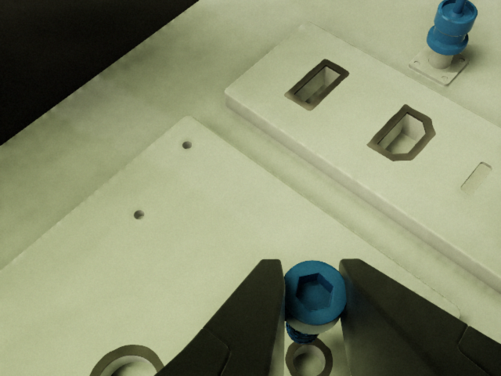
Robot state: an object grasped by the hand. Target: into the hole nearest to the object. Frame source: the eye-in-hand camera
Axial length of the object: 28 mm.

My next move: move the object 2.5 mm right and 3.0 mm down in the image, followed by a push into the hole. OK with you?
No. Tilt the object's back end 3° up in the image, pivoting on its bottom. Then make that move, and push it straight in.

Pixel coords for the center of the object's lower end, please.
(302, 326)

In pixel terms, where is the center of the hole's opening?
(309, 360)

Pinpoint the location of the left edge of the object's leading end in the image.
(285, 326)

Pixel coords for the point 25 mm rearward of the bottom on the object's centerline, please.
(312, 296)

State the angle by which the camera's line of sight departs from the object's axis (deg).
14°

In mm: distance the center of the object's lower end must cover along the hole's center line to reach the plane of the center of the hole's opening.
Hard to tell from nearly end-on: about 10 to 26 mm. A side view would help.

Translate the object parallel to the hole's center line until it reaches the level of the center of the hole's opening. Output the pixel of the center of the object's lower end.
(299, 349)

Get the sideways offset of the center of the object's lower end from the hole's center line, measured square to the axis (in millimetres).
3.8 mm
